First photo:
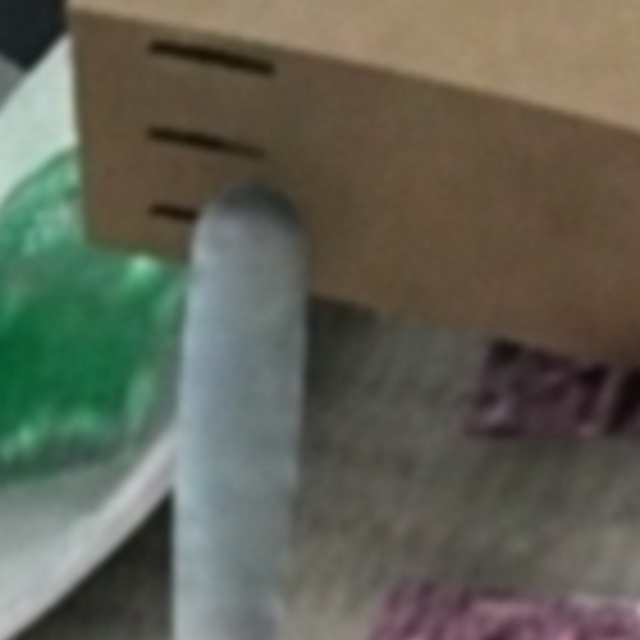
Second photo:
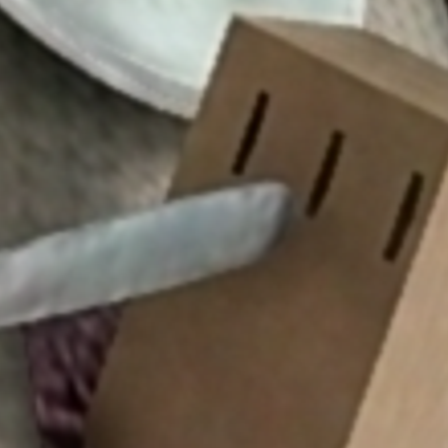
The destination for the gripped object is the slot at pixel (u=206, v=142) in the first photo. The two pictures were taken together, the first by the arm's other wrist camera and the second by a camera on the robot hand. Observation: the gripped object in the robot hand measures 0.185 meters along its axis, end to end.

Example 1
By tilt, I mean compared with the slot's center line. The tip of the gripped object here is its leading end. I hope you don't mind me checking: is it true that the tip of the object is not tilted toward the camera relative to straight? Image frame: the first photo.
No

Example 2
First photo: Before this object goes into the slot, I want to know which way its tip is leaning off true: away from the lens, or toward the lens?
Toward the lens

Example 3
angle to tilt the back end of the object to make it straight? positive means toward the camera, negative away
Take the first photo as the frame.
+2°

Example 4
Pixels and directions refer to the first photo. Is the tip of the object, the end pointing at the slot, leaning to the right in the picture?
No

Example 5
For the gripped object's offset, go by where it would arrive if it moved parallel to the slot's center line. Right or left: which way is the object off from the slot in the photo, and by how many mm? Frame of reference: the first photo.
Right, 6.5 mm

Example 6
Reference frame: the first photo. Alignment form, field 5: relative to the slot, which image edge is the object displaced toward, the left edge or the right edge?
Right edge
